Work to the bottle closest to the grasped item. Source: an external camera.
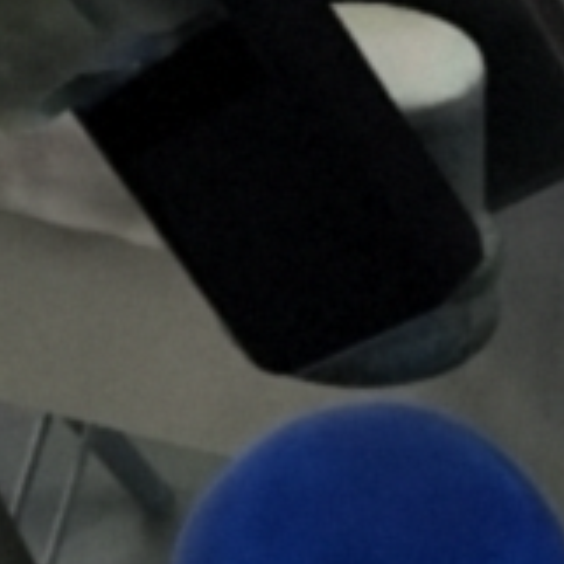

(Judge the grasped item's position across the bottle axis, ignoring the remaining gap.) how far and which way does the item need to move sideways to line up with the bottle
3 mm right
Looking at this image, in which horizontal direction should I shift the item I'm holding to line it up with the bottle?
To the right.
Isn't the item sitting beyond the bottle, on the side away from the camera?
Yes
